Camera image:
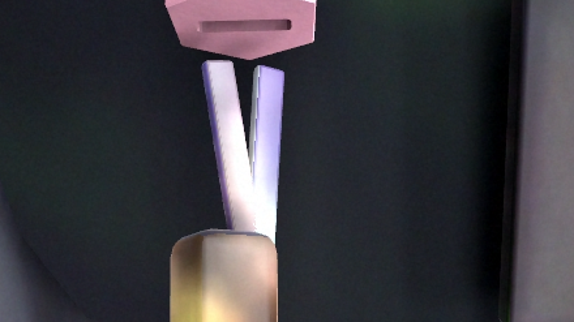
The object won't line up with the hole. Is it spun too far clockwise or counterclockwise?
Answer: It's spun 30° too far clockwise.
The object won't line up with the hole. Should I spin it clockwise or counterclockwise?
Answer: Spin it 30° counterclockwise.
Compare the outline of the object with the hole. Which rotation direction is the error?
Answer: Clockwise
